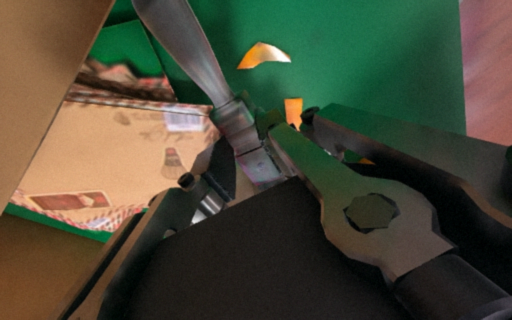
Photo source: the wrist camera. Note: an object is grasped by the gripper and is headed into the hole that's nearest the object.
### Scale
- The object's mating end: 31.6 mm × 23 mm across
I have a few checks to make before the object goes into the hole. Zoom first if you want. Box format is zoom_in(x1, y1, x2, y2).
zoom_in(150, 0, 400, 250)
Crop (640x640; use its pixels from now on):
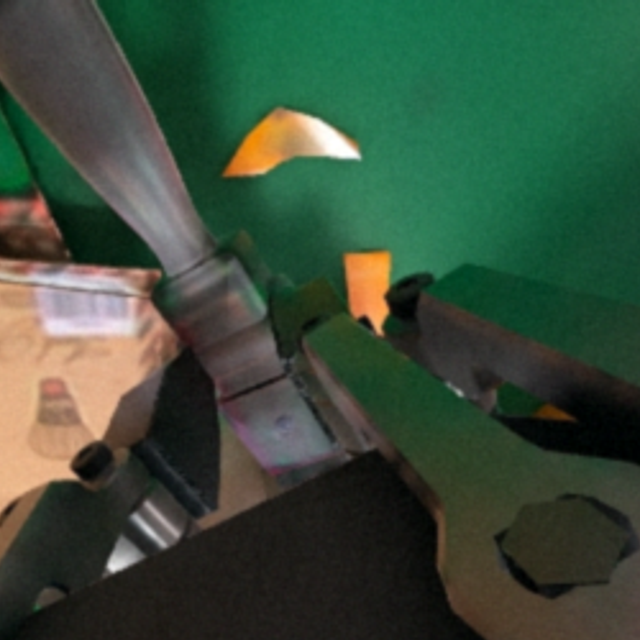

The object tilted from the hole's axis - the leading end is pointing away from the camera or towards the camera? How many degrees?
towards, 3°

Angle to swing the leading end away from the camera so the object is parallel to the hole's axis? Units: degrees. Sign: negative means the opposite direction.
+3

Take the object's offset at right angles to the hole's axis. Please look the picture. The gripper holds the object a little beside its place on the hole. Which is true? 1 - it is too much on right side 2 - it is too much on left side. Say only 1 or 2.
2

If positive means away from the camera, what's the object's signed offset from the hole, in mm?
-2.2 mm

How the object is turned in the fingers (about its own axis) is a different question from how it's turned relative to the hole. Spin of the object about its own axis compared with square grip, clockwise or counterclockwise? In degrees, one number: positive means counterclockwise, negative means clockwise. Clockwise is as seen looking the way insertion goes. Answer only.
-13

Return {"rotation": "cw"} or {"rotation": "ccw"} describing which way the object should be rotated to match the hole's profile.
{"rotation": "ccw"}

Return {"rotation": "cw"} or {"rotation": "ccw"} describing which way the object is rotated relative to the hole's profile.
{"rotation": "cw"}
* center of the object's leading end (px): (315, 439)
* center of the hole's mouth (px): (320, 434)
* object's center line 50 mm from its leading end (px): (231, 313)
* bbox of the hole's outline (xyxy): [266, 384, 387, 491]
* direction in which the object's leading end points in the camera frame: [0.50, 0.71, 0.50]
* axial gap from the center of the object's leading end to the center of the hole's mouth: 1.6 mm
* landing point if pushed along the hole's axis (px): (317, 442)
